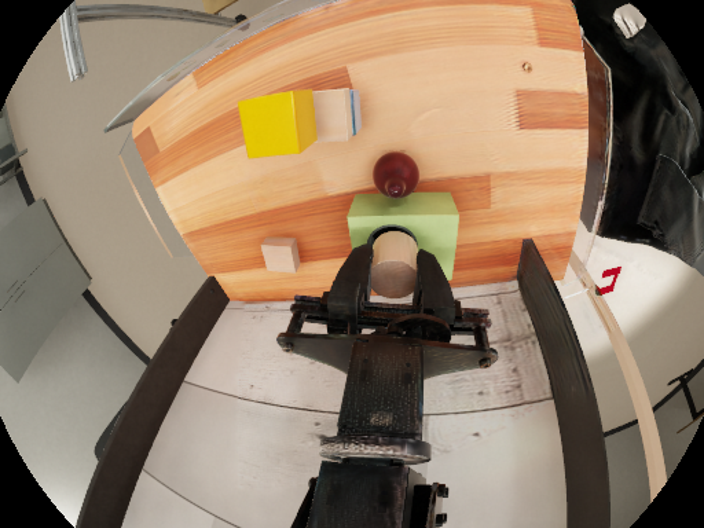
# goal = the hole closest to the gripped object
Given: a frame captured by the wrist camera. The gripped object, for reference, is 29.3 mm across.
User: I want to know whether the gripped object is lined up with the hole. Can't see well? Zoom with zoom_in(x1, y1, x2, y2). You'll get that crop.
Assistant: zoom_in(340, 190, 480, 330)
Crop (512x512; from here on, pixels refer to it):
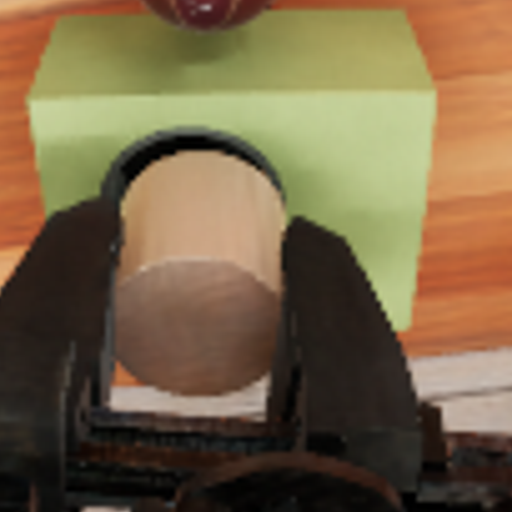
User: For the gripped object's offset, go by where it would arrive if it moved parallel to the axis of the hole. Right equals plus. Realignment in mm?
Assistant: -2.0 mm
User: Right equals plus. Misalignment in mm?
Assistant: 2.0 mm
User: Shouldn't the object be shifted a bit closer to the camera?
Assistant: No
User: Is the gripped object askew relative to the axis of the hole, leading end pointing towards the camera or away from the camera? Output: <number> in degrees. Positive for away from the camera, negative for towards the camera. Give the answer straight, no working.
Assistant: 0.1
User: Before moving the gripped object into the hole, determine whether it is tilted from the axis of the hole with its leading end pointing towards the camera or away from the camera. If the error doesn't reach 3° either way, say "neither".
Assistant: neither
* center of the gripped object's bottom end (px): [202, 220]
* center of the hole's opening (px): [192, 207]
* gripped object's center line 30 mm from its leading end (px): [195, 332]
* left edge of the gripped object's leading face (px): [120, 214]
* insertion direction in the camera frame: [0.16, -0.62, 0.77]
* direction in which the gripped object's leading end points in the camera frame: [0.16, -0.62, 0.77]
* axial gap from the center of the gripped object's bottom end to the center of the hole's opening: 6.5 mm
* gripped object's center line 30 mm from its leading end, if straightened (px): [195, 332]
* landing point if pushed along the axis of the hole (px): [203, 199]
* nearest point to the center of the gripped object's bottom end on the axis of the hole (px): [190, 228]
